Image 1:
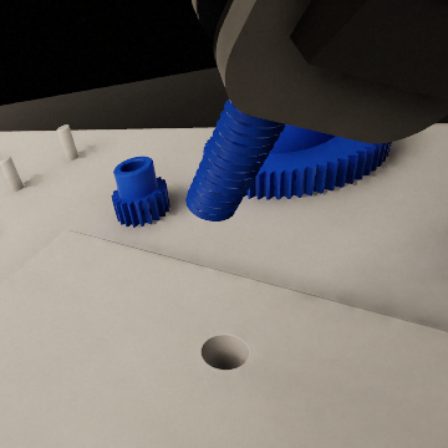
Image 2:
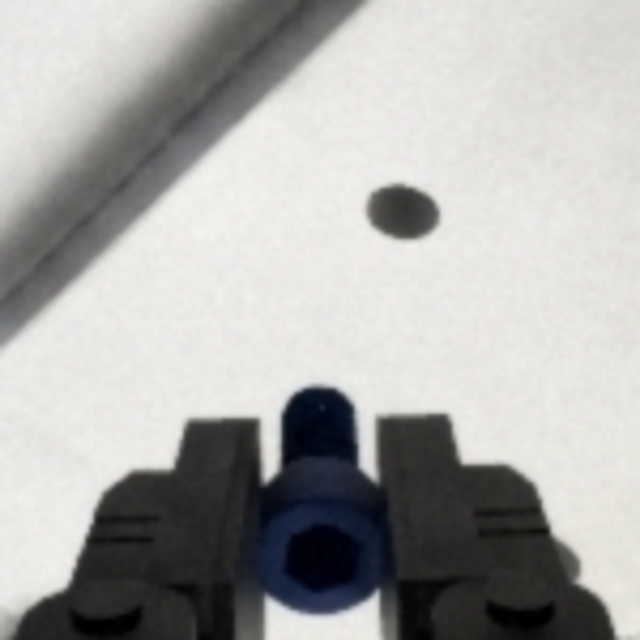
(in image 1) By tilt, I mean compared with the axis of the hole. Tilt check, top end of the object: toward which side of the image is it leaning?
Right

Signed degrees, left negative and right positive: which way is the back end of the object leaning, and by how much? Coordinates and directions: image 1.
+25°

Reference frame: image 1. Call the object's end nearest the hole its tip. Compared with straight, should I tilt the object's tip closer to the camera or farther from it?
Closer to the camera.

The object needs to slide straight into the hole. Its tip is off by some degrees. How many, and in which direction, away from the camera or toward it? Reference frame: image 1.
9 degrees, away from the camera.

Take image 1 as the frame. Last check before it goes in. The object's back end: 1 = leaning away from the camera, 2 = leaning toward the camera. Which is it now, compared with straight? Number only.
2

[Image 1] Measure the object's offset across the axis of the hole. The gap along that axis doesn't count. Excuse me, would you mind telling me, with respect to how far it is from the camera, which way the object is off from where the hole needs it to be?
Too far from the camera
